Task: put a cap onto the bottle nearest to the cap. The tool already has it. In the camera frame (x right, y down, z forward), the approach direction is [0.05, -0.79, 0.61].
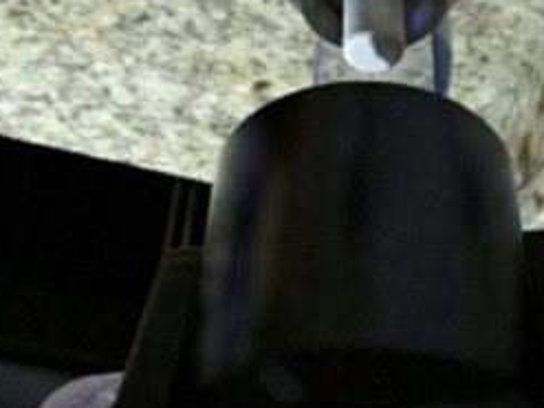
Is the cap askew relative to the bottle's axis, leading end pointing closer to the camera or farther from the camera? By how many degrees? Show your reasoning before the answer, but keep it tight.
If it were straight, the cap would be seen about 57° from end-on
It's seen about 50° from end-on
Its rear end leans 57 - 50 = 7° closer to the camera, so its leading end points farther from the camera
Final answer: 7° farther
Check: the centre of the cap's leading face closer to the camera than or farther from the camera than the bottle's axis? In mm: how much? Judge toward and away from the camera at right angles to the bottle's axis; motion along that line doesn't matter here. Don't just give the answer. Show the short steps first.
Leading end at (362, 188), bottle at (373, 55)
Gap along the axis ≈ 31.2 mm
Pushed straight on, it lands at (363, 54)
Its miss has a component of 1.1 px closer to the camera
Scale that way ≈ 3.43 px/mm
Offset = 1.1 / 3.43 = 0.3 mm
Final answer: 0.3 mm closer
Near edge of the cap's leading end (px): (362, 79)
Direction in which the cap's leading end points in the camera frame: [0.05, -0.71, 0.70]
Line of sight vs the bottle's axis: 48°
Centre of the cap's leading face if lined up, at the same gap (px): (373, 189)
